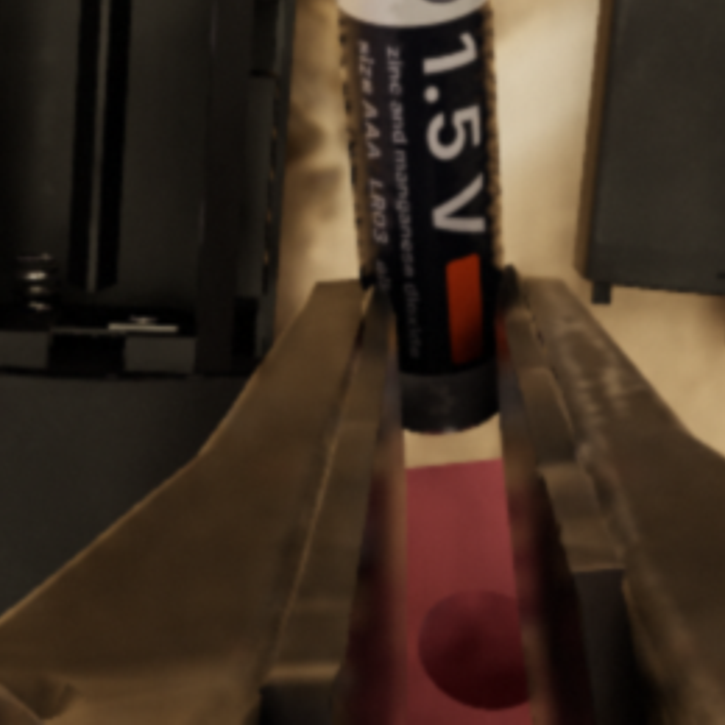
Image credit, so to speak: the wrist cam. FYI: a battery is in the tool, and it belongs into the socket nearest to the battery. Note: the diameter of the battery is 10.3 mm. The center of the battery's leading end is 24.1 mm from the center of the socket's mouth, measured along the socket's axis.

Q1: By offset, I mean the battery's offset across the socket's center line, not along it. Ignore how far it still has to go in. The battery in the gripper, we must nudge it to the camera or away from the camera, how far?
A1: To the camera, 3.6 mm.
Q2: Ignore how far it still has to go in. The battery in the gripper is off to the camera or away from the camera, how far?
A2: Away from the camera, 3.6 mm.
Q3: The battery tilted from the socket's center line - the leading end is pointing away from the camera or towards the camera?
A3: Towards
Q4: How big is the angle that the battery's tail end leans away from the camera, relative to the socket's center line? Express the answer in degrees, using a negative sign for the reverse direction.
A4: 11
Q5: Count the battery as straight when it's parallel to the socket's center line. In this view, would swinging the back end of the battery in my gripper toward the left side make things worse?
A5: Yes
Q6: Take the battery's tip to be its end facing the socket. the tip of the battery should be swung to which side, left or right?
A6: left
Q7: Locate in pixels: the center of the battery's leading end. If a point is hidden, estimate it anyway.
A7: [440, 394]
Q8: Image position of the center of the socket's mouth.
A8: [485, 648]
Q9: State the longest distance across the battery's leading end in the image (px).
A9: 139 px
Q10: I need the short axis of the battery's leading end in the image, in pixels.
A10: 84 px
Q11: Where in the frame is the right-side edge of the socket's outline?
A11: [552, 668]
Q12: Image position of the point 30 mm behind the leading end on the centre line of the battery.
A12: [416, 30]
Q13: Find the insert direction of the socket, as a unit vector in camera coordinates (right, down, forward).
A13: [-0.14, 0.73, 0.67]
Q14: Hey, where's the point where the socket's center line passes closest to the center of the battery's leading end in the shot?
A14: [542, 463]
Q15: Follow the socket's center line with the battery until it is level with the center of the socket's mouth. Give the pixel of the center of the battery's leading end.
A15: [394, 583]
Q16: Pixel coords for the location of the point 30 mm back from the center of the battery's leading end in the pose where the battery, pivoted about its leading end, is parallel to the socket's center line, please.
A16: [512, 95]
